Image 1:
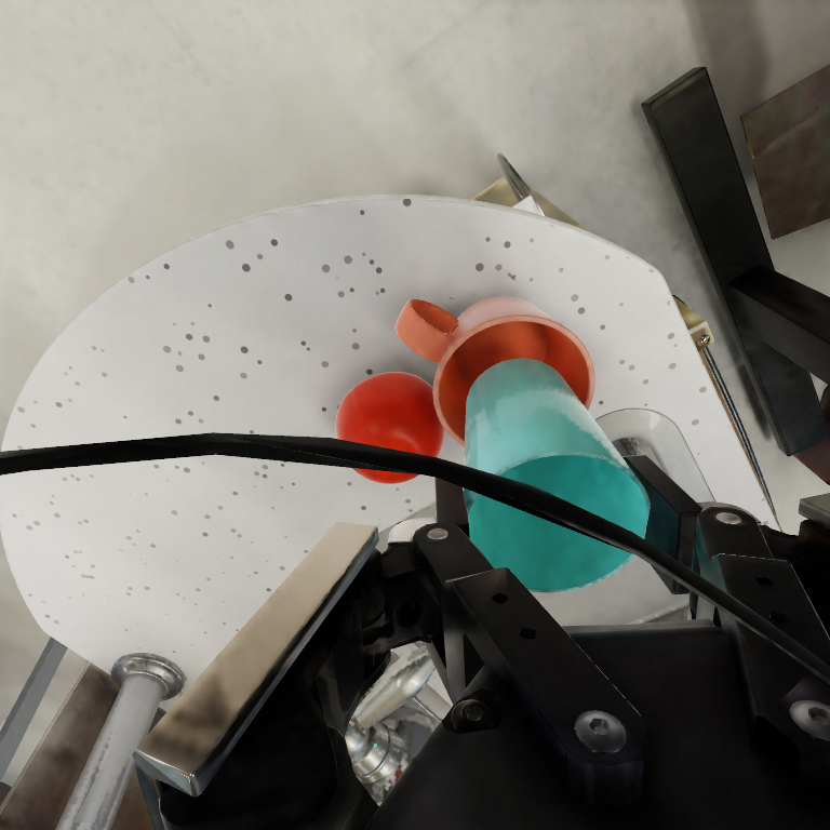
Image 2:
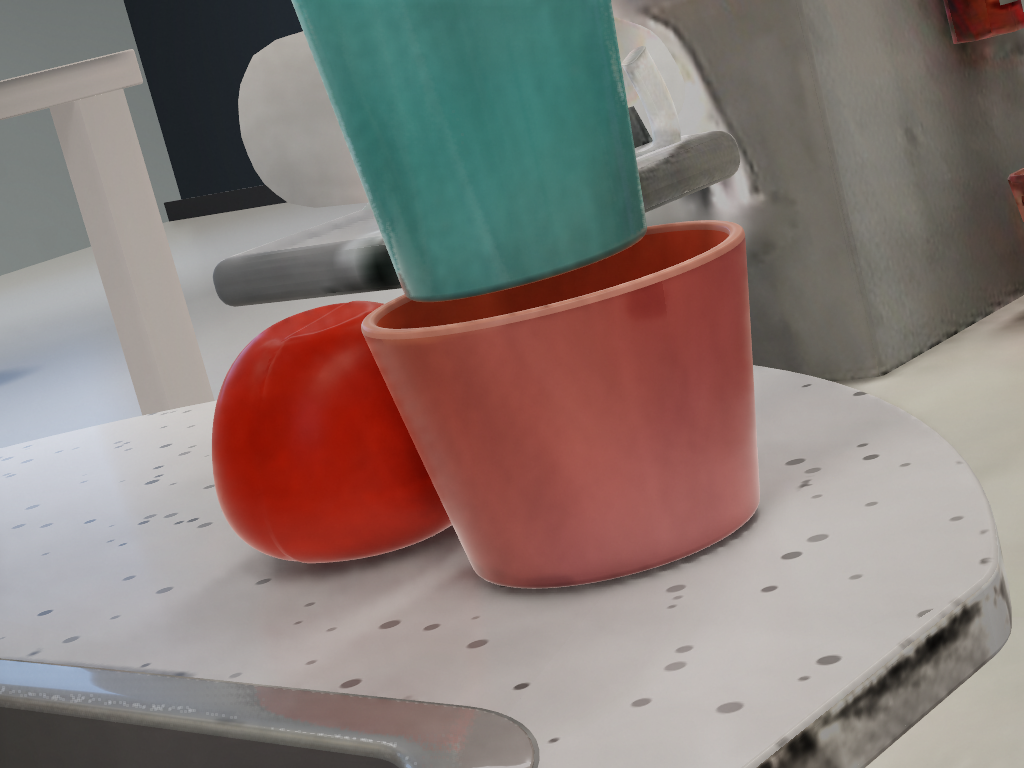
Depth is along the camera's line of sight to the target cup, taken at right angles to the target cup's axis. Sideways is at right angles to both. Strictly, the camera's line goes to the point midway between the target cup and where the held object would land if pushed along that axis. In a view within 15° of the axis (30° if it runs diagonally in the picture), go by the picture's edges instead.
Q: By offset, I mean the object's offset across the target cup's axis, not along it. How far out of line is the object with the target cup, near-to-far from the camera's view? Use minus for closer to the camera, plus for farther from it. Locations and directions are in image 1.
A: +3.6 mm
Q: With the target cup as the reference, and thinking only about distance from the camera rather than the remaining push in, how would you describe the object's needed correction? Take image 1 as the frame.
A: Closer to the camera
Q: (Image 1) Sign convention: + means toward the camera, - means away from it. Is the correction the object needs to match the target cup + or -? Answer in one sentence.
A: The correction is +.
